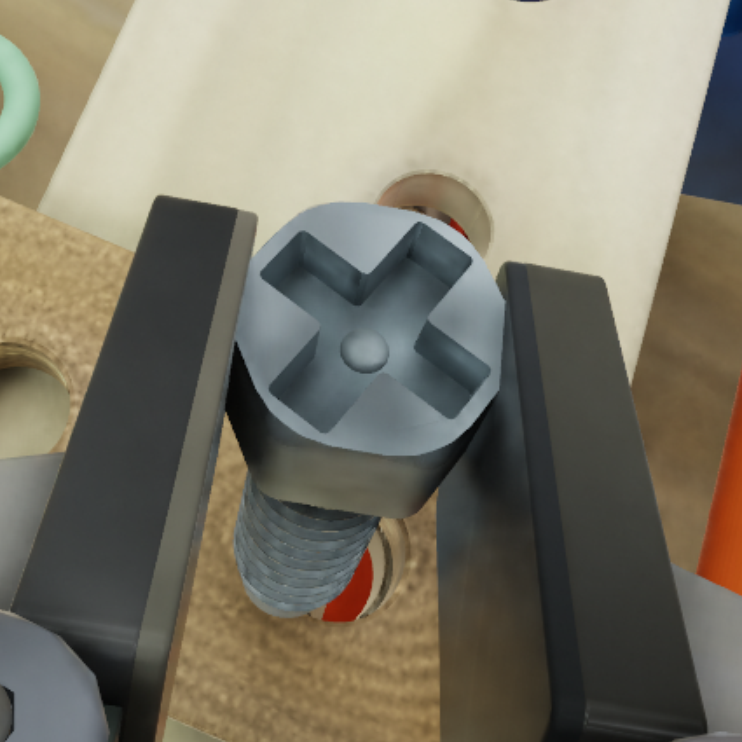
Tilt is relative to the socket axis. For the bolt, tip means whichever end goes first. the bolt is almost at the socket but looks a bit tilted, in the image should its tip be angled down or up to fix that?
its tip should be angled up.

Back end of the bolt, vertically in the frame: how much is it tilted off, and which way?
10°, up

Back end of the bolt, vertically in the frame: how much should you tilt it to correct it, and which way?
10°, down

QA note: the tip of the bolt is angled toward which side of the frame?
Left

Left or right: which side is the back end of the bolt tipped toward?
Right

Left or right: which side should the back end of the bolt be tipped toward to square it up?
Left

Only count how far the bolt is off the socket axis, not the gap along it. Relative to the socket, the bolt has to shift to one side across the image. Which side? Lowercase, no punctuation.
right

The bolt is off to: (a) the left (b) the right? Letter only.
a

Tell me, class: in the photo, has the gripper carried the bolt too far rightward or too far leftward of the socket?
It has carried it too far leftward.

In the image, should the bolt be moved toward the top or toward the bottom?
Top

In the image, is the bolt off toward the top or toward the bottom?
Bottom
